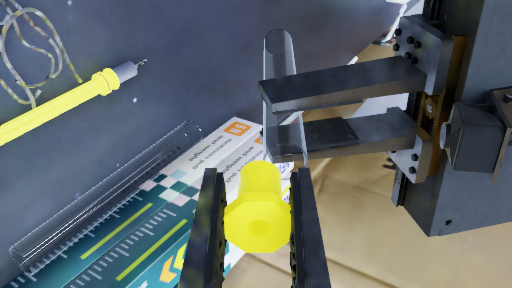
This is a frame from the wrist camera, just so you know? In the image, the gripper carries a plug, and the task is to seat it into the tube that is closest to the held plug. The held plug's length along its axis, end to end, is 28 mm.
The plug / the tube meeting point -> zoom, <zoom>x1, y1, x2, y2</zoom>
<zoom>190, 90, 350, 250</zoom>
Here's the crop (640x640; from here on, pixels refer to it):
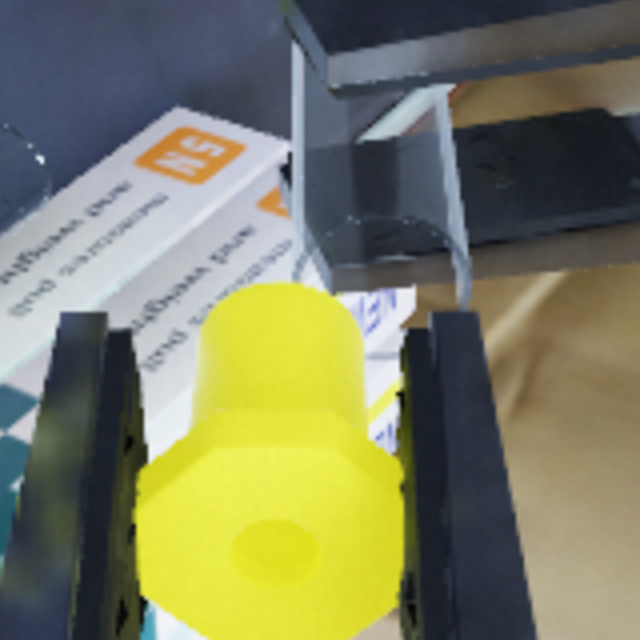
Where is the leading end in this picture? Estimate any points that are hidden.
(280, 346)
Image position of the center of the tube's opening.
(381, 289)
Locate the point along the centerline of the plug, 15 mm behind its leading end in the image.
(278, 449)
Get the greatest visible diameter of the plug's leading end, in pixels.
167 px
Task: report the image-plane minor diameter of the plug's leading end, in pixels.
132 px
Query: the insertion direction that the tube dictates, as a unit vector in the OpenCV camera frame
[0.02, -0.53, 0.84]
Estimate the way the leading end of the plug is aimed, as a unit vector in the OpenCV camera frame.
[0.02, -0.55, 0.83]
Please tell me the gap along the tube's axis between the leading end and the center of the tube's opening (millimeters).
16.7 mm
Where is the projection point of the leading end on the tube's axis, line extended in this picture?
(387, 387)
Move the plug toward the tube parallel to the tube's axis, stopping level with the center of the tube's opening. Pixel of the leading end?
(282, 250)
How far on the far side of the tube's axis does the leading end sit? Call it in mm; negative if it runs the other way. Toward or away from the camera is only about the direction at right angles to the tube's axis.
-5.2
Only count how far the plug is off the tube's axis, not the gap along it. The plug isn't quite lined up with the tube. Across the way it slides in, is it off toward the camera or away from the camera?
toward
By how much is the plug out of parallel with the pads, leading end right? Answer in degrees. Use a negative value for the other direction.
0
